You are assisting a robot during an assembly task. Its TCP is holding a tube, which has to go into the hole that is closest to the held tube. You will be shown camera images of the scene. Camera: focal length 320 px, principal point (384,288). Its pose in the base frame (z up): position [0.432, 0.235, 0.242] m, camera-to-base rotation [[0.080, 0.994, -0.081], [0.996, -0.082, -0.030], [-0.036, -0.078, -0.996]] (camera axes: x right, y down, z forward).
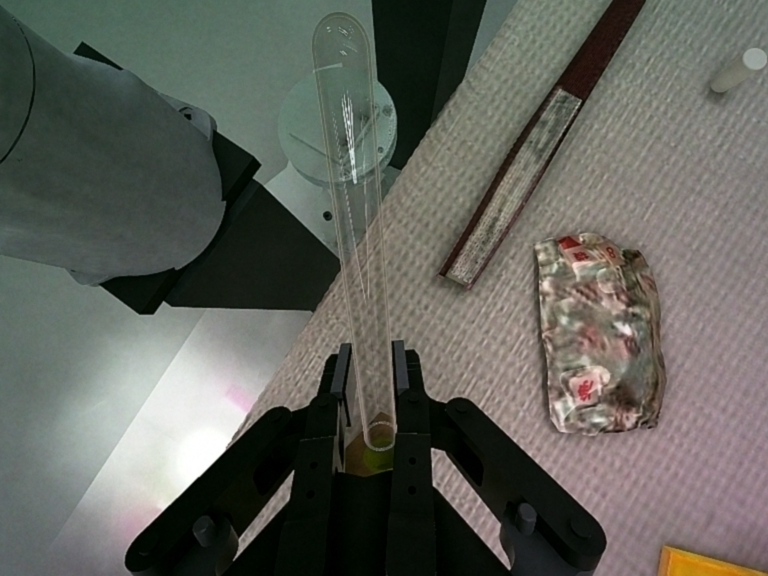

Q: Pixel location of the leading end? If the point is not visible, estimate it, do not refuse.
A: (381,436)
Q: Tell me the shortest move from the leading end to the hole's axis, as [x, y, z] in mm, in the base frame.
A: [-0.9, 0.6, -1.7]
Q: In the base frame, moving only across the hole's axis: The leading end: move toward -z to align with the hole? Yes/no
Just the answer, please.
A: yes
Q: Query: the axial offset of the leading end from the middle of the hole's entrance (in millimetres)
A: 17.9 mm
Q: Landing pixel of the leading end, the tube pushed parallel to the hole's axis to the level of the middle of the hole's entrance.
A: (383,457)
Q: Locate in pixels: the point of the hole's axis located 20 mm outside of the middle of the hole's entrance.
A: (381,430)
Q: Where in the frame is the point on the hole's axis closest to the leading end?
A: (382,433)
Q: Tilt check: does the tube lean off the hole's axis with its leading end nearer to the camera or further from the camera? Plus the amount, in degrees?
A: further, 4 degrees
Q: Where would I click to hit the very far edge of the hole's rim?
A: (382,441)
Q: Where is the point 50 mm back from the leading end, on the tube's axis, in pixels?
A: (374,371)
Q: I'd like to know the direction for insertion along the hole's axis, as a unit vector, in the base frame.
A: [0.89, -0.01, -0.45]
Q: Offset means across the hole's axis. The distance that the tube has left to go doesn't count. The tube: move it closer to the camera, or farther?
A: Farther
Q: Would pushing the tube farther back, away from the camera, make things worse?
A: No
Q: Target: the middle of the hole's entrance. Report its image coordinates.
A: (384,454)
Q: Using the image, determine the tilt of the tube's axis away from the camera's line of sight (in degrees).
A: 39 degrees
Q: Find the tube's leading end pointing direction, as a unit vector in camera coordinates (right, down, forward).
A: [0.07, 0.89, 0.45]
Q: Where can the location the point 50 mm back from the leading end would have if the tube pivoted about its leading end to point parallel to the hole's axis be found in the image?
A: (373,367)
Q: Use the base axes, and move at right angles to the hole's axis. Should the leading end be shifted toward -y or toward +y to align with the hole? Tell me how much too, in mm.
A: +y, 0.6 mm
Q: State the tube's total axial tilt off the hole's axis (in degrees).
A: 4 degrees
